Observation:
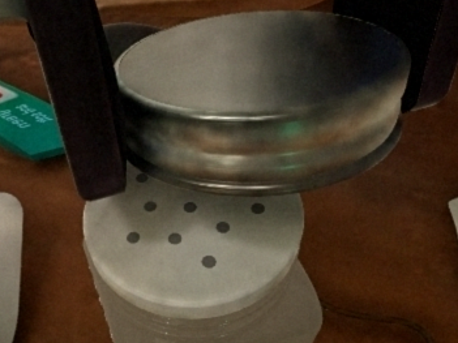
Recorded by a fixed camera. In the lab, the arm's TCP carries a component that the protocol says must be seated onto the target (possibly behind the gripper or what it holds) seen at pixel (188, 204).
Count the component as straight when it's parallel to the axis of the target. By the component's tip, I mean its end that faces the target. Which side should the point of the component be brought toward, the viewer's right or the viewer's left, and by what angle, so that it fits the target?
The viewer's left, 3°
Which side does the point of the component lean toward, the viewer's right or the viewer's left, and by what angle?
The viewer's right, 3°
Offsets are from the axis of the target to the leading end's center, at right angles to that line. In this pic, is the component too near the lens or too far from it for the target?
Too far
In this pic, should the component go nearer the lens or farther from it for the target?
Nearer
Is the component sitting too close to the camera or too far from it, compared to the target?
Too far
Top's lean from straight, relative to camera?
14° away from the camera.
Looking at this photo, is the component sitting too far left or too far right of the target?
It's sitting too far right.
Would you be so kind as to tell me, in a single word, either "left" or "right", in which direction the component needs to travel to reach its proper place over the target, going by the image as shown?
left
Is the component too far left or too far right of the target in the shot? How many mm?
Right, 9.3 mm
